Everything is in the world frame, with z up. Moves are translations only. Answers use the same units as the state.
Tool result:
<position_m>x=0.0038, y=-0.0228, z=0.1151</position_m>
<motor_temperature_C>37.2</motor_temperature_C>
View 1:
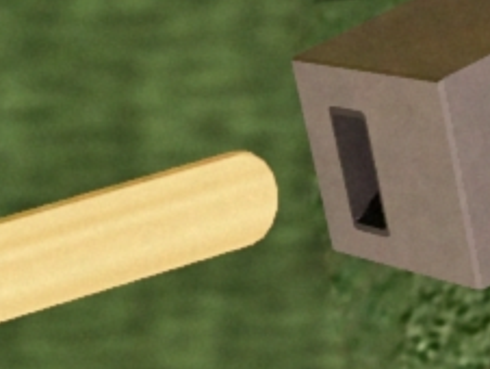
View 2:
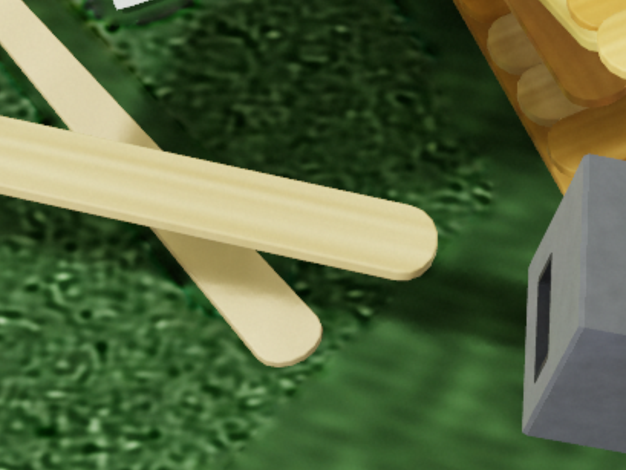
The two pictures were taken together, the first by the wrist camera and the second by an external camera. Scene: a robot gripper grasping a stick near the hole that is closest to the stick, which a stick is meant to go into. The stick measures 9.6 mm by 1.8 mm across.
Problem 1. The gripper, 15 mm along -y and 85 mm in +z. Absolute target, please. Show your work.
Now at x=0.0038, y=-0.0228, z=0.1151
Move by x=0.0000, y=-0.0150, z=0.0850
x: 0.0038 + 0.0000 = 0.0038
y: -0.0228 - 0.0150 = -0.0378
z: 0.1151 + 0.0850 = 0.2001
Answer: x=0.0038, y=-0.0378, z=0.2001
